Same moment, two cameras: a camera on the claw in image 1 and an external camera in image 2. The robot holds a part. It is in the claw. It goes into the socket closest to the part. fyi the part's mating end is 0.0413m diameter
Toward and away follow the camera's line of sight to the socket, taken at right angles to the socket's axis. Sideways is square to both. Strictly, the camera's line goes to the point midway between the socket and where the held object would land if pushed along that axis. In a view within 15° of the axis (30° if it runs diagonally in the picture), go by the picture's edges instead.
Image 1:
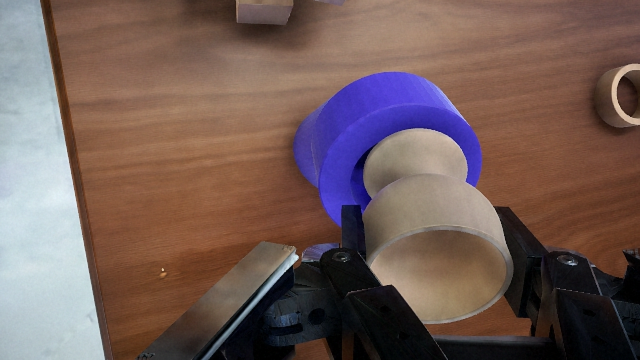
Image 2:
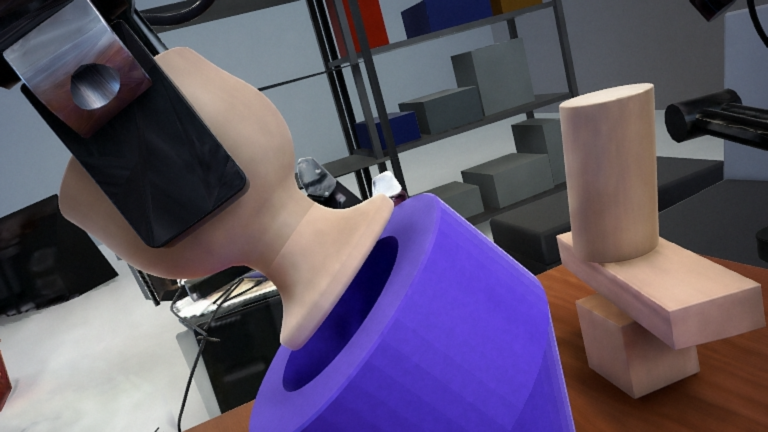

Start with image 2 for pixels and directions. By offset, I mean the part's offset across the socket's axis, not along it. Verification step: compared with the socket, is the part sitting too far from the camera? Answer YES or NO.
NO

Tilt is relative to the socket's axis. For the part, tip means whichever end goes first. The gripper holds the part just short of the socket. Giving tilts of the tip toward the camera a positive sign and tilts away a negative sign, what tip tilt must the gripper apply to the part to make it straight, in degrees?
-9°

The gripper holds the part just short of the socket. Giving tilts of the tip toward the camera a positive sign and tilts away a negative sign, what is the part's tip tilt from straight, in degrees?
+9°

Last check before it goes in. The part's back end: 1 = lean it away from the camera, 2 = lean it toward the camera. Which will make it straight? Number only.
2

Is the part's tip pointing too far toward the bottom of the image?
No

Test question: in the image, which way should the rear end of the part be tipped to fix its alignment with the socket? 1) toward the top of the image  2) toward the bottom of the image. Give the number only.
1

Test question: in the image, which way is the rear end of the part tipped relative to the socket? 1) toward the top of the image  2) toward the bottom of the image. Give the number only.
2

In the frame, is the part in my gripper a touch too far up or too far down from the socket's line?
up

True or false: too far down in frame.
False
